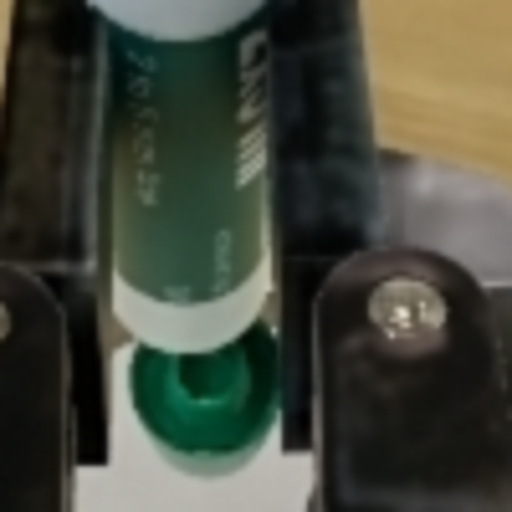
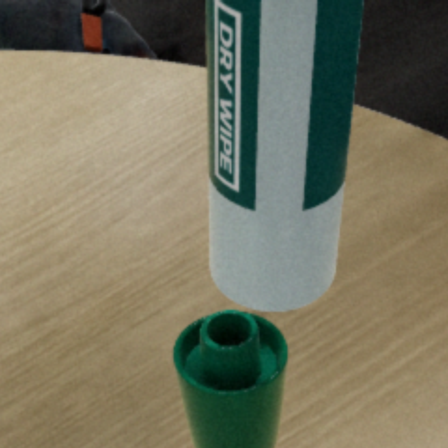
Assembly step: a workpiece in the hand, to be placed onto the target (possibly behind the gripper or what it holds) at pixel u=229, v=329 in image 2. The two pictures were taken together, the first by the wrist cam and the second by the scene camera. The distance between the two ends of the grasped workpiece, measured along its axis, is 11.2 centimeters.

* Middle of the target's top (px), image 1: [207, 366]
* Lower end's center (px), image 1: [188, 275]
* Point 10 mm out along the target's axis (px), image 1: [207, 345]
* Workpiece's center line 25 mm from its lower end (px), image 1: [186, 197]
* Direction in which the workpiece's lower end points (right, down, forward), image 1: [-0.06, 0.49, 0.87]
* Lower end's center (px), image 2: [272, 268]
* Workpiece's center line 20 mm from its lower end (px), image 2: [277, 153]
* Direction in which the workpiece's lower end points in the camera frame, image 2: [0.00, 0.56, 0.83]
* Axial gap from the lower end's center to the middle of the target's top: 14 mm
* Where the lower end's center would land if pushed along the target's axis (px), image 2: [272, 337]
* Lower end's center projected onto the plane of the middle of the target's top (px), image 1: [189, 308]

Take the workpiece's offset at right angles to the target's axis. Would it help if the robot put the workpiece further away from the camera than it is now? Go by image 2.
Yes

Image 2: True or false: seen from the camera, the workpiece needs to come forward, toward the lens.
False

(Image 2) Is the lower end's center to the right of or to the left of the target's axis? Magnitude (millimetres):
7 mm right

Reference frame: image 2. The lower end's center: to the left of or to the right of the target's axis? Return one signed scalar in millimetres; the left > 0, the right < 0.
-7

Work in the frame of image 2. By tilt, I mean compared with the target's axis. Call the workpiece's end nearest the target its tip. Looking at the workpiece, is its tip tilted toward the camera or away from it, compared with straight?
away

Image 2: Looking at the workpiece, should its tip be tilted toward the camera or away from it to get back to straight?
toward

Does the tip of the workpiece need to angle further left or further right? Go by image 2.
Further right

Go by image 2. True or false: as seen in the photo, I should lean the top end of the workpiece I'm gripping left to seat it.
True

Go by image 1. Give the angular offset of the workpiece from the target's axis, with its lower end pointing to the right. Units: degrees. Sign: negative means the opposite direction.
0.0

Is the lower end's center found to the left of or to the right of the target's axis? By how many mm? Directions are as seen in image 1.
2 mm left

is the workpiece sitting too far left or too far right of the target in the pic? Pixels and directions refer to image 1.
too far left
